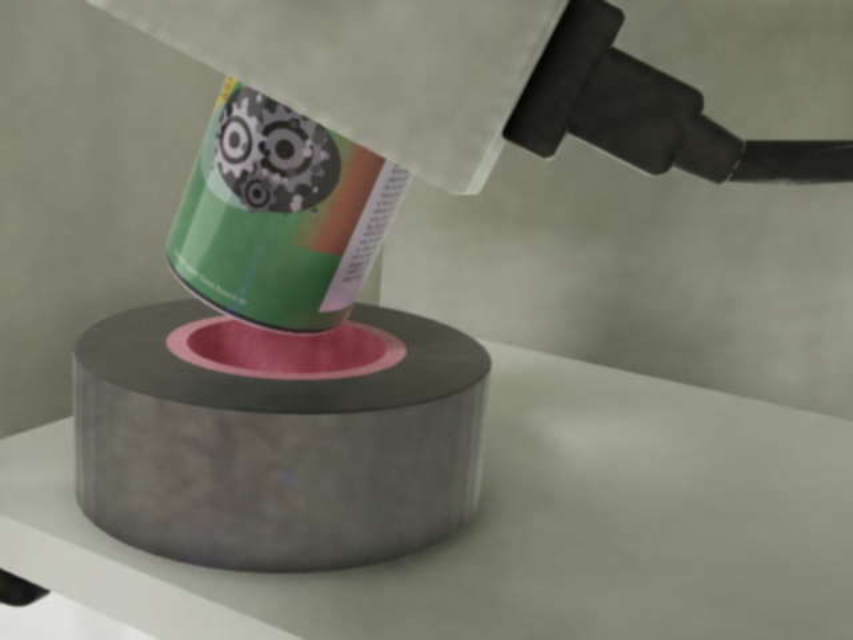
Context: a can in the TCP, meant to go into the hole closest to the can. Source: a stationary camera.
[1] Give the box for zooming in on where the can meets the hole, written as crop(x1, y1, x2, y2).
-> crop(20, 50, 500, 530)
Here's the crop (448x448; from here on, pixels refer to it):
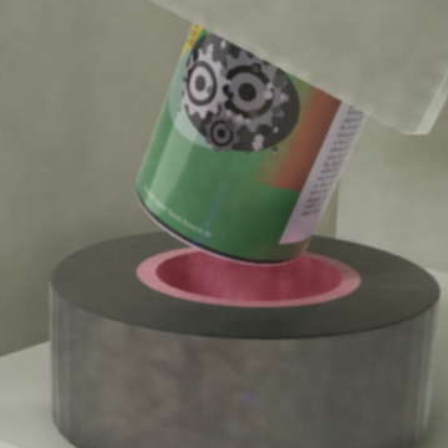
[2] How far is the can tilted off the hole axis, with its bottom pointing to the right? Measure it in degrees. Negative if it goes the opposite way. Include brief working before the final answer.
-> Bottom at (221, 217)
50 mm back along its center line: (271, 96)
If it were straight, that would be at (226, 79)
The difference has a component of 45.1 px to the right
At about 2.9 px/mm, that's 45.1 / 2.9 = 15.6 mm
Its tail end leans asin(15.6 / 50) = 18° that way, so its bottom points to the left
Final answer: -18
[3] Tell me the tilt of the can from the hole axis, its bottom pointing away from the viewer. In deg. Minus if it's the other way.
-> 14
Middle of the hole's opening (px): (250, 272)
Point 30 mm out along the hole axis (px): (254, 193)
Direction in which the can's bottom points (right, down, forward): [-0.41, 0.82, 0.40]
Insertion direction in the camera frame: [-0.08, 0.97, 0.25]
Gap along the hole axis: 20.2 mm
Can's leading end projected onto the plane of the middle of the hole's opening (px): (219, 270)
